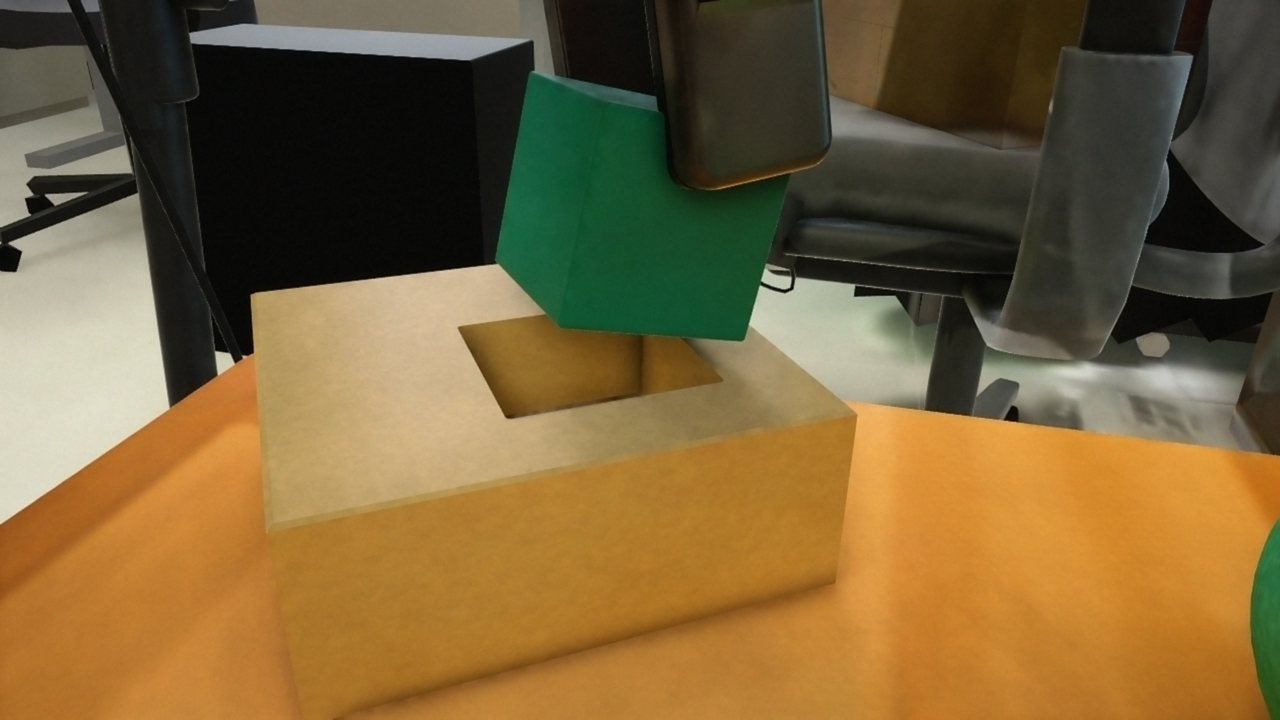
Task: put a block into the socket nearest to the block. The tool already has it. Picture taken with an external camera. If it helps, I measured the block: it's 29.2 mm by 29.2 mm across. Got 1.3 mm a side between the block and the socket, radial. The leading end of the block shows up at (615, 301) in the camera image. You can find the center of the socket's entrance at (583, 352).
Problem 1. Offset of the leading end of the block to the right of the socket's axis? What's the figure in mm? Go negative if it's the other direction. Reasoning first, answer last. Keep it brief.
Bottom at (615, 301), socket at (583, 352)
Gap along the axis ≈ 7.2 mm
Pushed straight in, it lands at (614, 345)
Its miss has a component of 31.6 px right
Scale that way ≈ 6.62 px/mm
Offset = 31.6 / 6.62 = 4.8 mm
Answer: 4.8
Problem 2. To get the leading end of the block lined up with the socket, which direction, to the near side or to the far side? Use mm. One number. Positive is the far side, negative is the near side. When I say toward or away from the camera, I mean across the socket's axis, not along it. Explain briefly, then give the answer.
Bottom at (615, 301), socket at (583, 352)
Gap along the axis ≈ 7.2 mm
Pushed straight in, it lands at (614, 345)
Its miss has a component of 7.2 px to the far side
Scale that way ≈ 2.84 px/mm
Offset = 7.2 / 2.84 = 2.5 mm
Answer: -2.5
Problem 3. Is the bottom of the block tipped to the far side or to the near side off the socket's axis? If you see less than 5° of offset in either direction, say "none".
Near side
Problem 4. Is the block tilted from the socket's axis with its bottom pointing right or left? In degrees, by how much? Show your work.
Bottom at (615, 301)
20 mm back along its center line: (645, 169)
If it were straight, that would be at (615, 168)
The difference has a component of 30.4 px right
At about 7.08 px/mm, that's 30.4 / 7.08 = 4.3 mm
Its top leans asin(4.3 / 20) = 12° that way, so its bottom points left
Answer: Left, 12°
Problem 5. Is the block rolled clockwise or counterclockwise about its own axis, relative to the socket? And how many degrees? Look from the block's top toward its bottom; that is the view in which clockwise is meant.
Counterclockwise, 3°
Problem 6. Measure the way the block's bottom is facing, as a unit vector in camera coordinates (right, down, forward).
[-0.22, 0.92, 0.32]
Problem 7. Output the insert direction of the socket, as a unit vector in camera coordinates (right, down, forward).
[-0.01, 0.90, 0.44]
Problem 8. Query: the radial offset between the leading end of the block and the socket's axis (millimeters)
5.4 mm
